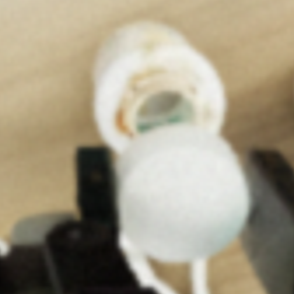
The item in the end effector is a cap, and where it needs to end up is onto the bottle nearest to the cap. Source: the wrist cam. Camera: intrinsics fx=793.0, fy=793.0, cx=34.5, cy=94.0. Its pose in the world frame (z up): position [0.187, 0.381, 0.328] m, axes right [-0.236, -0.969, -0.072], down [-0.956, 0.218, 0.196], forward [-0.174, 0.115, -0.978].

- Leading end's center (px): (175, 181)
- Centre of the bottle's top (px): (166, 122)
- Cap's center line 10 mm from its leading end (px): (182, 205)
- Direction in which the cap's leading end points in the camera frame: [0.02, -0.38, 0.93]
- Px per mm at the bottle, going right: 3.4
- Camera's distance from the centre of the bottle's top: 24.2 cm
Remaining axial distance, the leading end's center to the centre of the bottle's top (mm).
Can't tell exactly when looking along the axis: probably 63 to 88 mm. A side view would settle it.
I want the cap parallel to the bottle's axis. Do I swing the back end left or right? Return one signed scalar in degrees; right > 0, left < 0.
-3
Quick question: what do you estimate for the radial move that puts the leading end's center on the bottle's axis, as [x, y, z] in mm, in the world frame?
[-5.0, -3.6, 0.0]
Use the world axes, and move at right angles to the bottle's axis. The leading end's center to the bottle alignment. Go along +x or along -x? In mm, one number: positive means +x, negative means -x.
-5.0
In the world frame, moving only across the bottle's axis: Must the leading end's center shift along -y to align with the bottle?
Yes
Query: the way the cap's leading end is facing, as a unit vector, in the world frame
[0.19, 0.00, -0.98]
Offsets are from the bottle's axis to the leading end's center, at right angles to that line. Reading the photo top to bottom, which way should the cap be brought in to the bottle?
Toward the bottom
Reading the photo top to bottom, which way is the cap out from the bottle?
Toward the top
